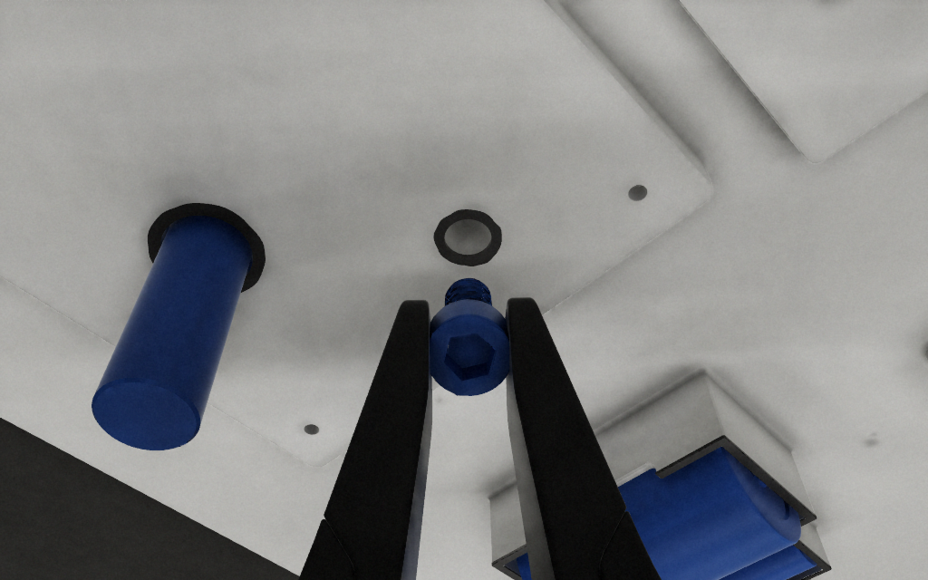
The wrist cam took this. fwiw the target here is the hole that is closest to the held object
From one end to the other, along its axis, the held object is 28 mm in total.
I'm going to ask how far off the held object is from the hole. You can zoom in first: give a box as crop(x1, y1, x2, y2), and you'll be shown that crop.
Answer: crop(300, 140, 630, 470)
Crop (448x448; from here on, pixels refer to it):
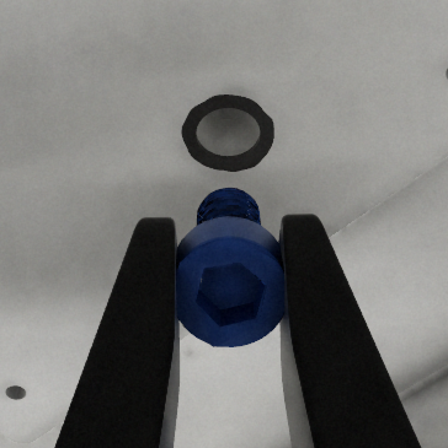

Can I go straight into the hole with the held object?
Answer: No. Swing the held object's rear end 22 degrees away from the camera, pivoting on its leading end. Move the held object 2 mm toward the camera. Then guide it straight in.

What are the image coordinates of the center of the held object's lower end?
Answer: (228, 216)

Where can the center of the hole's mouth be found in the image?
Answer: (228, 134)

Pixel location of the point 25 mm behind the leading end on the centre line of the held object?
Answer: (229, 283)

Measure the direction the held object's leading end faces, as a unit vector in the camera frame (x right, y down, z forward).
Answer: [0.00, -0.28, 0.96]

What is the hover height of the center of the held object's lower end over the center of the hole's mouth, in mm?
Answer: 15 mm

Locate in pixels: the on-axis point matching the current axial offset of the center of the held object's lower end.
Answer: (229, 201)

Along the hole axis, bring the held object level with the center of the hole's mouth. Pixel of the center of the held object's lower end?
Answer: (227, 148)
